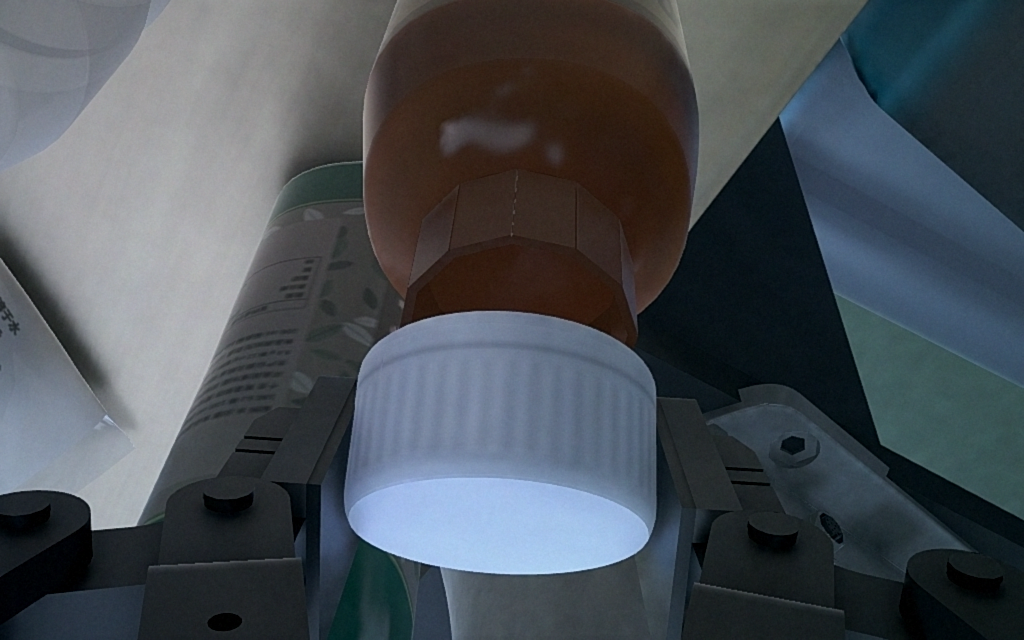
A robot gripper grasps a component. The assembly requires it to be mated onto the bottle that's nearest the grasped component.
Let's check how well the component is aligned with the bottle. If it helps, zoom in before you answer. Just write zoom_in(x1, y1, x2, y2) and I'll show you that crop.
zoom_in(270, 20, 820, 570)
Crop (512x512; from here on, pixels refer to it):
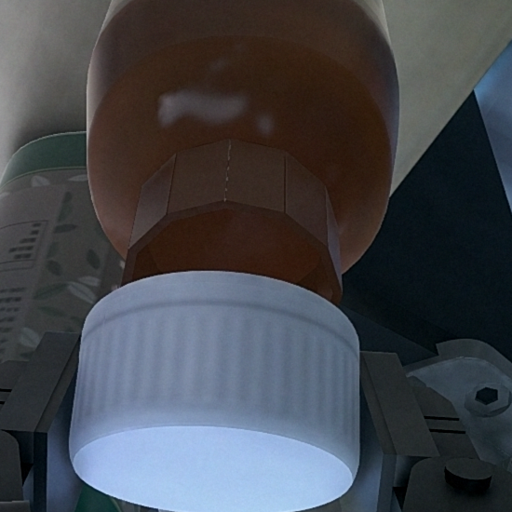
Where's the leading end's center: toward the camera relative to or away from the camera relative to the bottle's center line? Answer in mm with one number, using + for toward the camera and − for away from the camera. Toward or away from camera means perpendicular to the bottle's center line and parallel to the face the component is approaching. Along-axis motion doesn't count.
+0.2
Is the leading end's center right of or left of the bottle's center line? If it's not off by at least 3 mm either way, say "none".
none
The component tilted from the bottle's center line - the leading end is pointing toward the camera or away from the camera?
Toward
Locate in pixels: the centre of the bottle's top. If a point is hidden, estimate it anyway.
(229, 294)
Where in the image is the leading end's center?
(221, 333)
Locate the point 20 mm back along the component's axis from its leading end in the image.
(212, 470)
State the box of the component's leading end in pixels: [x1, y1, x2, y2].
[85, 267, 358, 387]
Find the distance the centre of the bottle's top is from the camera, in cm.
15.5 cm
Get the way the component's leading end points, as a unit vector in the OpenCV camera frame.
[0.05, -0.88, 0.48]
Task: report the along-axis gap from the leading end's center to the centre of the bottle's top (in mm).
9.4 mm
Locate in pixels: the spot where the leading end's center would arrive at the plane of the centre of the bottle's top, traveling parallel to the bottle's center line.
(224, 293)
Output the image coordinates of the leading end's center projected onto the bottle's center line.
(226, 335)
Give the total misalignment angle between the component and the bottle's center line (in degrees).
24°
